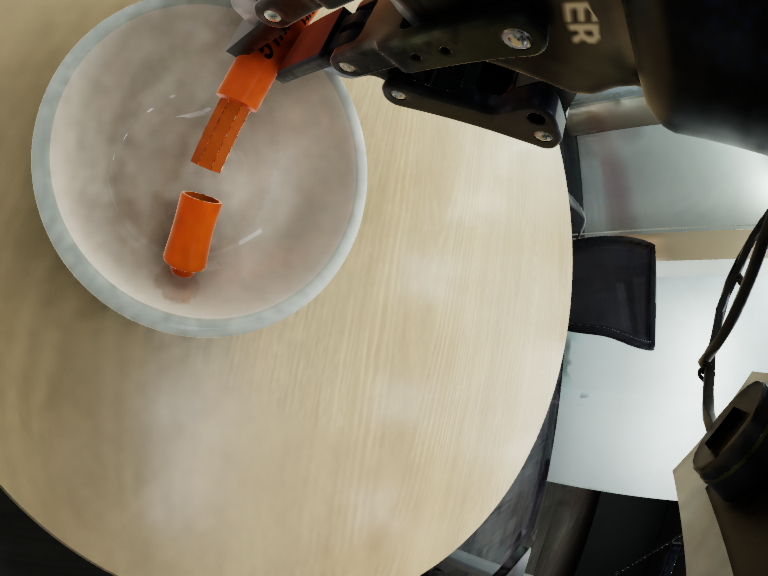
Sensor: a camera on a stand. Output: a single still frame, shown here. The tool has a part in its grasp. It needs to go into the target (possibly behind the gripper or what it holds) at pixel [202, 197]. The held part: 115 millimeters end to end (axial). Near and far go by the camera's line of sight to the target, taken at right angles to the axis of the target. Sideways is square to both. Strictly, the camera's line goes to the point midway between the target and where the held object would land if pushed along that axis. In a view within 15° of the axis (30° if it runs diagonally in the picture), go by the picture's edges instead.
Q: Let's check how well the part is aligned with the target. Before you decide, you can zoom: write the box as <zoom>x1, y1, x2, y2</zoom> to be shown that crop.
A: <zoom>90, 70, 290, 270</zoom>
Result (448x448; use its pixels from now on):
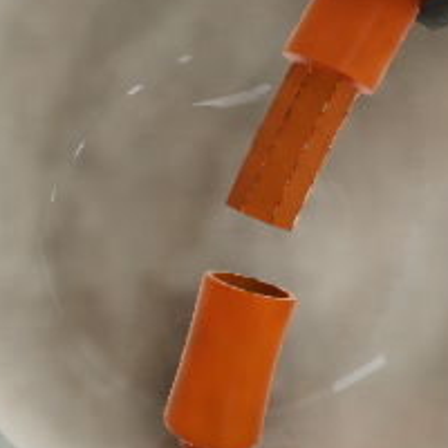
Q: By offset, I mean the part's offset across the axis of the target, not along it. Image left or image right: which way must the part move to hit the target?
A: Image right
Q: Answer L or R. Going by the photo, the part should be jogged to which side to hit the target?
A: R
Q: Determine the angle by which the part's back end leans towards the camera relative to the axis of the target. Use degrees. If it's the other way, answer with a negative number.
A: -1.0
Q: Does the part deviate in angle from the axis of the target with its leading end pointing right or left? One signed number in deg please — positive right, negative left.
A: -5.0
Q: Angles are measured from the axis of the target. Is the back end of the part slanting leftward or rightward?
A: It slants rightward.
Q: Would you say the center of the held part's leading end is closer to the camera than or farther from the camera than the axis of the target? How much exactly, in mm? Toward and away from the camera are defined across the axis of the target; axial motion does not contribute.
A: Hard to tell from this view: somewhere between 3.0 mm closer and 8.0 mm farther. I'd look again from closer, or from another side.
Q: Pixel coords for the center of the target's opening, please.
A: (251, 284)
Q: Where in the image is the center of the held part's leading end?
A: (258, 217)
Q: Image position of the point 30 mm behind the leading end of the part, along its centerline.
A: (336, 58)
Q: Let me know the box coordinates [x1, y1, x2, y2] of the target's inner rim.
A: [211, 272, 289, 298]
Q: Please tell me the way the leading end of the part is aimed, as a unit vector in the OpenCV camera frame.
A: [-0.45, 0.88, 0.16]
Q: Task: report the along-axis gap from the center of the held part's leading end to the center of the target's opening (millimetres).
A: 11.7 mm
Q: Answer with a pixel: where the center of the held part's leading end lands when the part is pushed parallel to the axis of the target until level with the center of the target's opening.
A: (237, 282)
